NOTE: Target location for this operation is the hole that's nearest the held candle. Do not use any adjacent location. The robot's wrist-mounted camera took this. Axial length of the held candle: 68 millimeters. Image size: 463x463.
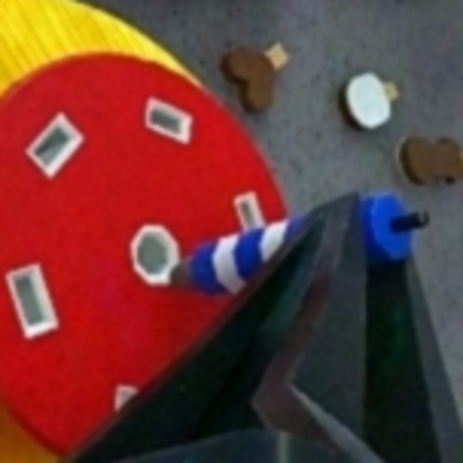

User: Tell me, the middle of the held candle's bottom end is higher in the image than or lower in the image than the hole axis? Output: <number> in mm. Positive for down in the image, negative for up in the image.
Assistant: 6.6

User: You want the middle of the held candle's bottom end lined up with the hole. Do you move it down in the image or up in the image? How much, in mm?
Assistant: Up, 6.6 mm

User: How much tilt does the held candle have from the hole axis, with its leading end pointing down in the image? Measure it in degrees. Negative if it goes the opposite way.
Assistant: 0

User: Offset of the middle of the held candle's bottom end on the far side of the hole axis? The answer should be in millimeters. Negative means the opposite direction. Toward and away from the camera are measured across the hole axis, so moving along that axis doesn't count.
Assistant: -3.0

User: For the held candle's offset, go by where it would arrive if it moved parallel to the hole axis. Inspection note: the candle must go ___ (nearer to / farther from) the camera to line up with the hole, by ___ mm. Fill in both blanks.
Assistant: Farther from, 3.0 mm
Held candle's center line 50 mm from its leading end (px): (346, 237)
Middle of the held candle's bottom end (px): (177, 278)
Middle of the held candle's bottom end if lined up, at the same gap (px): (179, 248)
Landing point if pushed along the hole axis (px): (154, 284)
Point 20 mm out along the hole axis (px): (212, 239)

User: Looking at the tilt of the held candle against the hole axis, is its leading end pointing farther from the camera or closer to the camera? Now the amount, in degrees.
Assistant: 0°
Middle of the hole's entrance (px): (156, 255)
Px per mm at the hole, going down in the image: 4.2
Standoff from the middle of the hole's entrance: 8.7 mm
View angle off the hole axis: 40°
